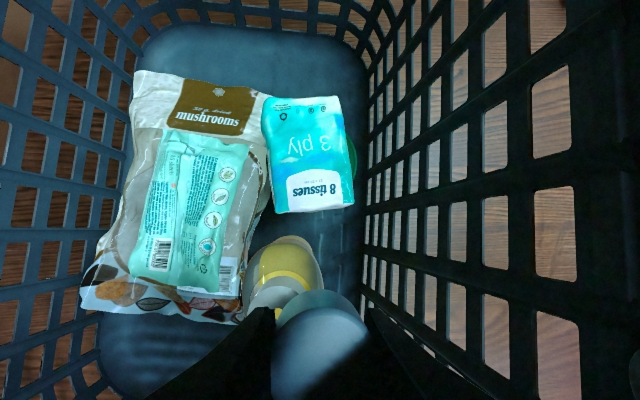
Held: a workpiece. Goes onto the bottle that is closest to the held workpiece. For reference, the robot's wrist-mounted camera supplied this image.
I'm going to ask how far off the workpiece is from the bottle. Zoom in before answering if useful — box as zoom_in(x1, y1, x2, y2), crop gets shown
zoom_in(210, 180, 430, 400)
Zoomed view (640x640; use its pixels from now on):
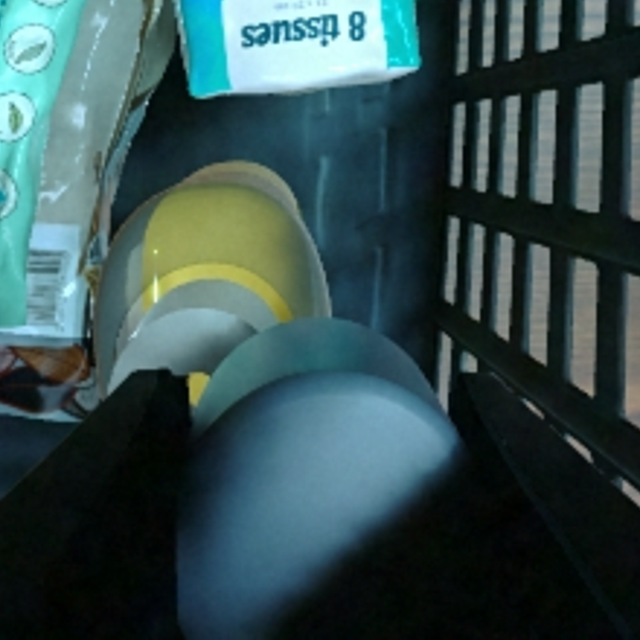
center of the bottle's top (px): (196, 401)
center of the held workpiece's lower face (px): (317, 450)
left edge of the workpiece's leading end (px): (187, 445)
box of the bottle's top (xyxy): [105, 309, 286, 495]
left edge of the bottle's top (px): (105, 398)
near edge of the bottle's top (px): (202, 308)
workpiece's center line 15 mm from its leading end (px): (324, 500)
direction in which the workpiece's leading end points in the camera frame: [-0.05, 0.12, 0.99]
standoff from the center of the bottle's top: 19 mm
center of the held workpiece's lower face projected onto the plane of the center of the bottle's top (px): (310, 402)
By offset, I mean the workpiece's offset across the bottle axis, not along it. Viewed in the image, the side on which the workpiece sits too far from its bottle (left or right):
Right
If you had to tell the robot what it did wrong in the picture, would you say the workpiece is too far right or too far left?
I'd say it's too far right.
